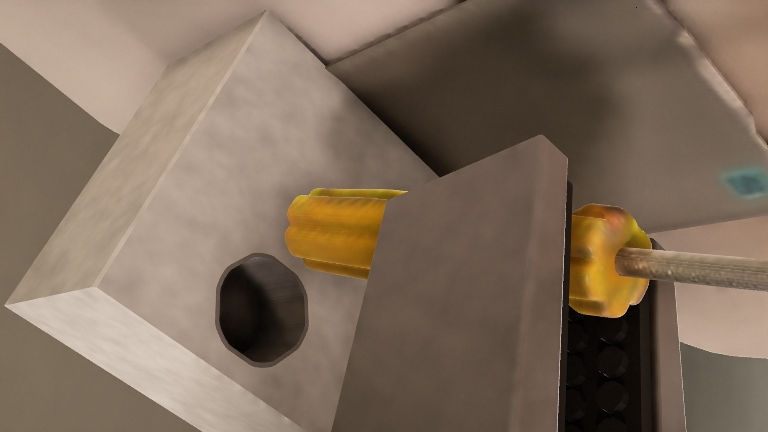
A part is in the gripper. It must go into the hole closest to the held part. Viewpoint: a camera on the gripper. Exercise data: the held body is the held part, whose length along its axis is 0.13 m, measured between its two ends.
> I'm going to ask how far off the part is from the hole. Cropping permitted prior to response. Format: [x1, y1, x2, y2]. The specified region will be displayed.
[150, 82, 500, 432]
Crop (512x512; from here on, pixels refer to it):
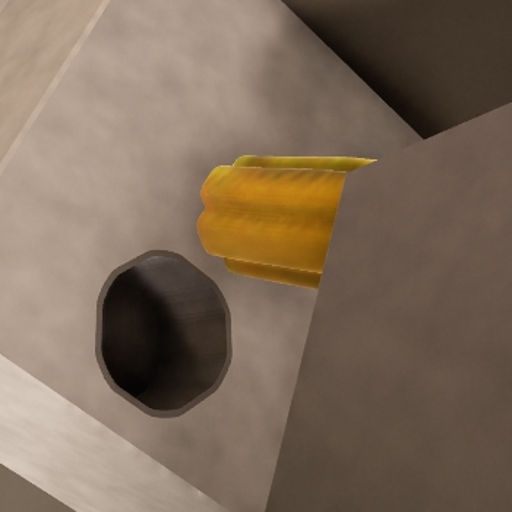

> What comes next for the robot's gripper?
Swing the part's rear end 10° up in the image and 6° farther from the camera, pivoting on its leading end. Move the part 11.4 mm down in the image. Then guide it straight in.

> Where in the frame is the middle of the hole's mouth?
[166, 330]

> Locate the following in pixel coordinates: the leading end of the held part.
[238, 212]

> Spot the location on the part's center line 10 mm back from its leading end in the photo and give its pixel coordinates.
[294, 217]

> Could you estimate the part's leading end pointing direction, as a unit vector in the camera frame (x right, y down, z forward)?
[-0.61, -0.04, 0.79]

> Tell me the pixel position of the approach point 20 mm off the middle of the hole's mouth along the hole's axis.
[274, 317]

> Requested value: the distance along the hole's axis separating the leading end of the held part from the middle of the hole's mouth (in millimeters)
19.3

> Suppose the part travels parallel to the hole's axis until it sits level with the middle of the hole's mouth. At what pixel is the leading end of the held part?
[137, 235]

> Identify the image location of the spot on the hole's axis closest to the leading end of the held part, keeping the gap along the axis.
[270, 317]
